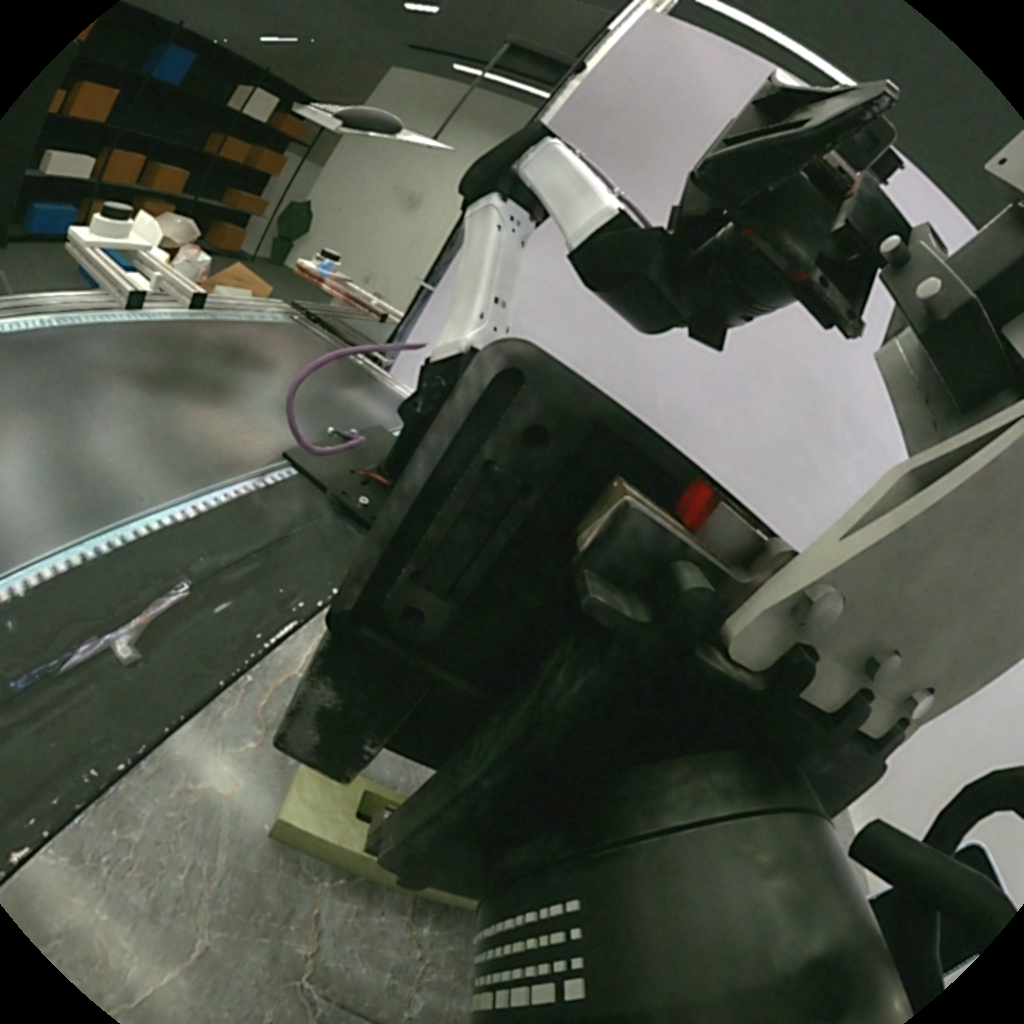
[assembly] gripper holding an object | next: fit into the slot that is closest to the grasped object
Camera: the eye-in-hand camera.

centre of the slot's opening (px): (441, 834)
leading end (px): (436, 762)
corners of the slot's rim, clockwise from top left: (364, 788), (517, 842), (515, 870), (354, 818)
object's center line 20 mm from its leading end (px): (458, 738)
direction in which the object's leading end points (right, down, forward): [-0.54, 0.81, 0.24]
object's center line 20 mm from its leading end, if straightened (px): (457, 744)
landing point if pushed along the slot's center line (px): (418, 779)
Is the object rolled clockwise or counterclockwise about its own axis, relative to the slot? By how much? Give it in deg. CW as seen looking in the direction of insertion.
0 degrees
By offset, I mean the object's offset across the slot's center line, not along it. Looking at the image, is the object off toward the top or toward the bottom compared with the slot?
It's off toward the top of the image.
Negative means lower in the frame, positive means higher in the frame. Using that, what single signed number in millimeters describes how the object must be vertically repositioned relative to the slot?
-28 mm
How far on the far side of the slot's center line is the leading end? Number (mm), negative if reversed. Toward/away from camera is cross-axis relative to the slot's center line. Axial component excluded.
10
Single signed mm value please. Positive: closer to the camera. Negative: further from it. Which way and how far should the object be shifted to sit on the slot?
10
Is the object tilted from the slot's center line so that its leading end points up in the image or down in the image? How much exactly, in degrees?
down, 5 degrees
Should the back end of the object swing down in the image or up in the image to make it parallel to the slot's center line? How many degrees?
down, 5 degrees
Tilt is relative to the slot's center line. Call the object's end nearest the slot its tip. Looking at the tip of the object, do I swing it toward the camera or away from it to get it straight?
Away
